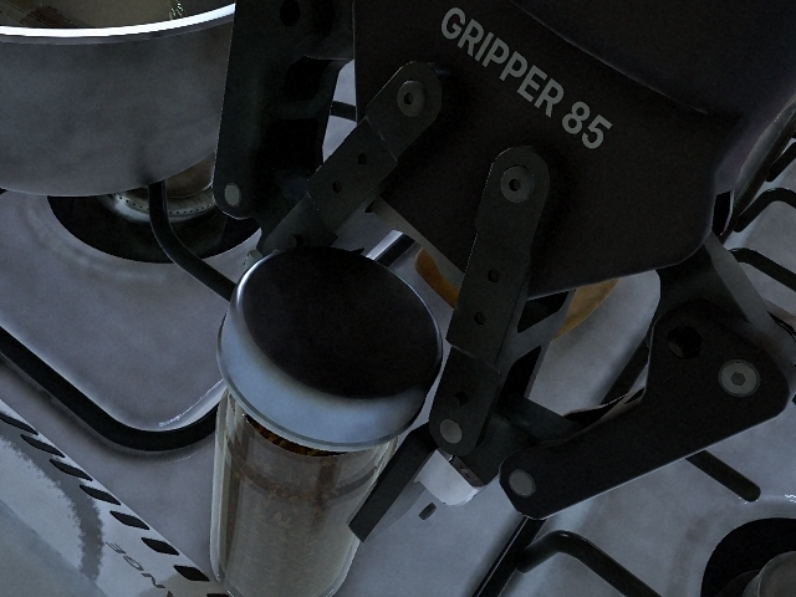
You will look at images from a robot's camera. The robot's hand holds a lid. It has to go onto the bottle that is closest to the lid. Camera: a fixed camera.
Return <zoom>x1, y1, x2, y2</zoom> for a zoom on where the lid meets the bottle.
<zoom>180, 257, 520, 597</zoom>
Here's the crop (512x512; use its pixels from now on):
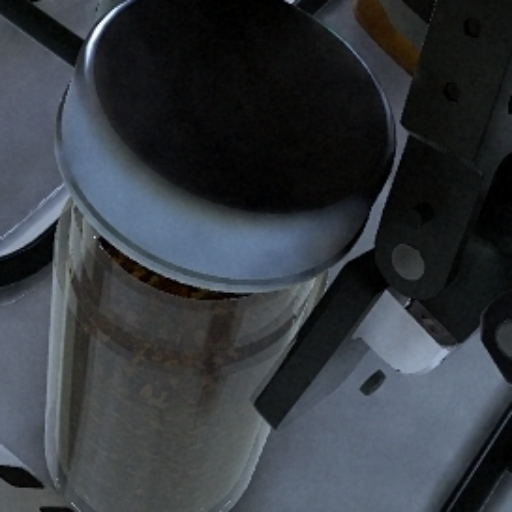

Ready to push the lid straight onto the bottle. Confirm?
No. Tilt the lid's top 7.4° to the left and 6.8° nearer to the camera, pivoting on its bottom. Then push it straight on.

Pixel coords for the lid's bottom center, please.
(217, 156)

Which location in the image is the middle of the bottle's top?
(206, 191)

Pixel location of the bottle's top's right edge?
(336, 219)

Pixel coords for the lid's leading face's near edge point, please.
(191, 288)

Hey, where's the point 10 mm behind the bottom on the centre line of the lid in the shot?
(237, 110)

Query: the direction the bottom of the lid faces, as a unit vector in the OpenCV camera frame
[-0.33, 0.69, 0.65]

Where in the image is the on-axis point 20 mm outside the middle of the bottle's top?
(225, 109)

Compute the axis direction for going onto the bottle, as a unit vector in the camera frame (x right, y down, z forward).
[-0.20, 0.64, 0.75]

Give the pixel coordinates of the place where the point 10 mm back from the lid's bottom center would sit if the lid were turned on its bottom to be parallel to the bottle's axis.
(226, 114)

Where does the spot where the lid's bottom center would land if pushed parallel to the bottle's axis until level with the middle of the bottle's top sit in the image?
(208, 194)
